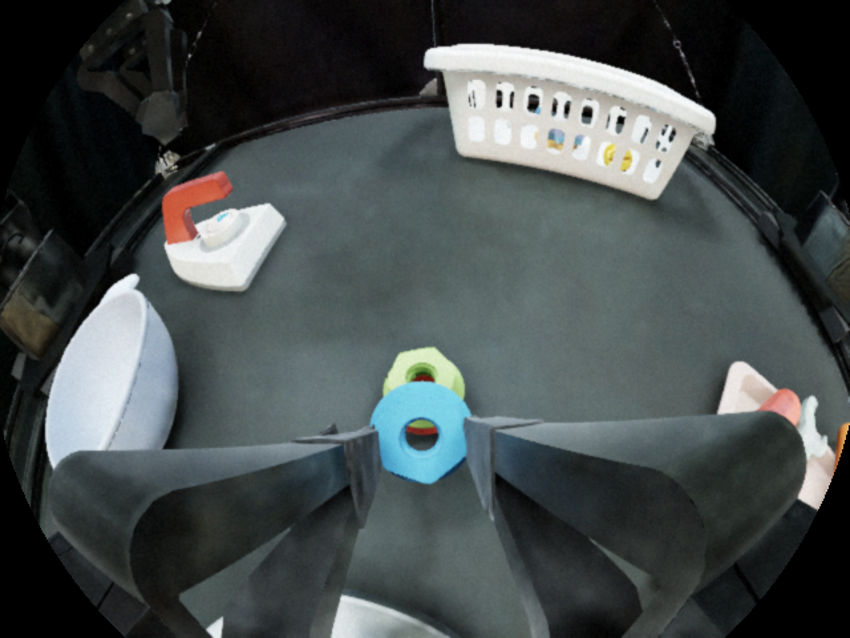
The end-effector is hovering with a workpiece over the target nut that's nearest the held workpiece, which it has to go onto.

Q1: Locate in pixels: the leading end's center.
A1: (421, 432)
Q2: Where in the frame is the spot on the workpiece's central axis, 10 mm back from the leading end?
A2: (421, 437)
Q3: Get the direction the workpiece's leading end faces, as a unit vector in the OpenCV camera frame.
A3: [0.01, 0.23, 0.97]
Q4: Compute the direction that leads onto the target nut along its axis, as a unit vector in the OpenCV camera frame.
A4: [0.06, 0.59, 0.81]
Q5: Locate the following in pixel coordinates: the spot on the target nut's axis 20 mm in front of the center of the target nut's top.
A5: (417, 351)
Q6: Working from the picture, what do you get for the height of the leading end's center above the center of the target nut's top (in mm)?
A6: 7.5
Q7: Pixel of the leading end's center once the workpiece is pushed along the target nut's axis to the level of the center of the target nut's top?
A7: (423, 437)
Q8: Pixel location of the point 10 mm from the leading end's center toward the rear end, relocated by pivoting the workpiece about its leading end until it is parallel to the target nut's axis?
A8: (419, 424)
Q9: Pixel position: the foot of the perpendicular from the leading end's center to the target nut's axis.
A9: (420, 368)
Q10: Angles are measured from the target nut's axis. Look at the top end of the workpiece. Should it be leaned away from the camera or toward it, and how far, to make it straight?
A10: Away from the camera, 23 degrees
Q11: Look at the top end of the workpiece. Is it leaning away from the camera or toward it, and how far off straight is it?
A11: Toward the camera, 23 degrees
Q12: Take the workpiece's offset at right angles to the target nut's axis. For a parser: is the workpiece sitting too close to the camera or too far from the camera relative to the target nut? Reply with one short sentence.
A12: It is too close to the camera.
